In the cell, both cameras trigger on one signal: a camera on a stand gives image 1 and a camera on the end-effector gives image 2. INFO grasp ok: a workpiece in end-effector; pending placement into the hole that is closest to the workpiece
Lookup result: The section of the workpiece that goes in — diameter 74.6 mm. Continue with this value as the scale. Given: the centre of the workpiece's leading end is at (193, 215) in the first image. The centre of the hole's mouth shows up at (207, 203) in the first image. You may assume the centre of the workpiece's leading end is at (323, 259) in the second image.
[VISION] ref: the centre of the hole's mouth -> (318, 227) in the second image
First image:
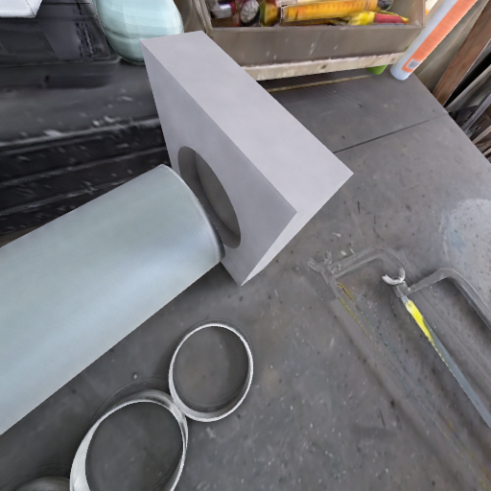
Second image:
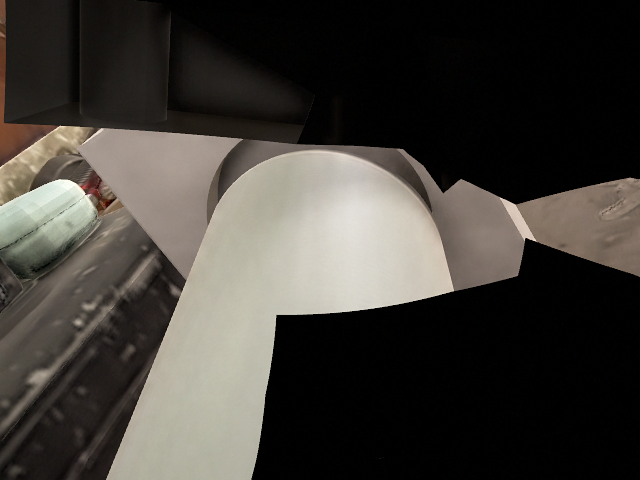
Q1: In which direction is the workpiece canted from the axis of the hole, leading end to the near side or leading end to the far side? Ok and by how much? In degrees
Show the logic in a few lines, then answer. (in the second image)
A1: If it were straight, the workpiece would be seen about 31° from end-on
It's seen about 31° from end-on
Its back end leans 31 - 31 = 0°
Final answer: 0°
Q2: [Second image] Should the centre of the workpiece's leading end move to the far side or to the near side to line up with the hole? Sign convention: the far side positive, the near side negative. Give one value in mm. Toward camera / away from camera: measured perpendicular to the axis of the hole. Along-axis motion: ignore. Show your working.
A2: The second image: leading end at (323, 259), hole at (318, 227)
The first image: leading end at (193, 215), hole at (207, 203)
Let g be the gap along the axis, d the offset away from the second image's camera, and s the offset to the right in the second image
s ≈ 4.1 mm
In the second image it looks 9.1 mm out along the axis: 0.48 g + 0.88 d - 0.02 s = 9.1
In the first image it looks 13.0 mm out along the axis: 0.95 g + 0.29 d + 0.08 s = 13.0
Solving: g = 12.2 mm, d = 3.8 mm
Final answer: -3.8
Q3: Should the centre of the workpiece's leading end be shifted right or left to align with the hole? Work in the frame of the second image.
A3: Left
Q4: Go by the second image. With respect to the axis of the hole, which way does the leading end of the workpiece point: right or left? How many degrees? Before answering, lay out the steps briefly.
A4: Leading end at (323, 259)
20 mm back along its center line: (320, 294)
If it were straight, that would be at (315, 294)
The difference has a component of 5.2 px right
At about 3.46 px/mm, that's 5.2 / 3.46 = 1.5 mm
Its back end leans asin(1.5 / 20) = 4° that way, so its leading end points left
Final answer: 4° left
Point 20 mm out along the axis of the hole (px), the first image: (182, 217)
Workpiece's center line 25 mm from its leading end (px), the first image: (162, 236)
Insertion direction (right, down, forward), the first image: [0.77, -0.53, 0.35]
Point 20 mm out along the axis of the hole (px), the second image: (310, 258)
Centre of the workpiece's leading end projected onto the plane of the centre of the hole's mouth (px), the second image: (327, 240)
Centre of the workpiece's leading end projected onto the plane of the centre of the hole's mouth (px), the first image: (207, 208)
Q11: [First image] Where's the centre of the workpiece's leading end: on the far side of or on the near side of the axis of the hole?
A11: Far side
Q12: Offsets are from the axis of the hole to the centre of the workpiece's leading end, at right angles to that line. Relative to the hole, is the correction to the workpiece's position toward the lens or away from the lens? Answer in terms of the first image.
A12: Toward the lens
